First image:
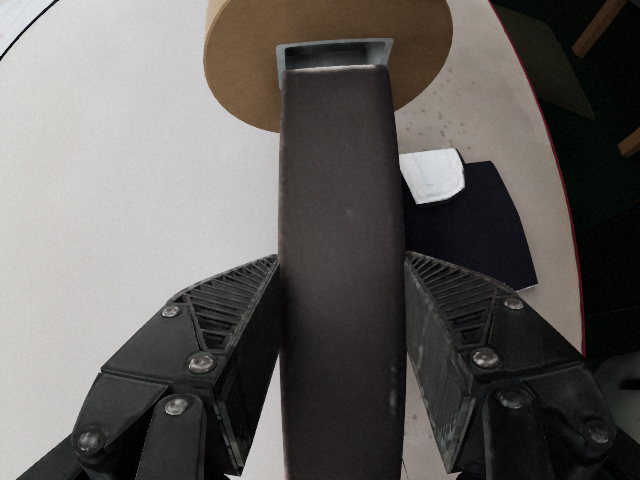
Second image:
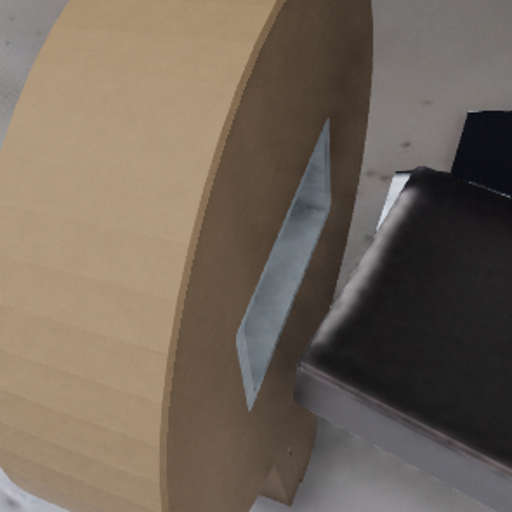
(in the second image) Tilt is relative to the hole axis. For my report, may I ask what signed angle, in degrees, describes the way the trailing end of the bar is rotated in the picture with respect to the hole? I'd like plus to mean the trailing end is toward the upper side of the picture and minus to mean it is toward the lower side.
-13.1°
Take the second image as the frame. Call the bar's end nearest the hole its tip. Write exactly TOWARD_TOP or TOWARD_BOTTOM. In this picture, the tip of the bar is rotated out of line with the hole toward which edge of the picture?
TOWARD_TOP
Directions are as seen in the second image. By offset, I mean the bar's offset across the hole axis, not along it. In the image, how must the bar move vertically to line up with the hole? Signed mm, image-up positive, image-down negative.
+1 mm
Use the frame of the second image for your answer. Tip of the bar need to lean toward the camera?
No
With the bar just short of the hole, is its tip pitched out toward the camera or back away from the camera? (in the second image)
Out toward the camera
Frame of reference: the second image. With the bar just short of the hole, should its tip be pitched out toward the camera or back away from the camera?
Back away from the camera
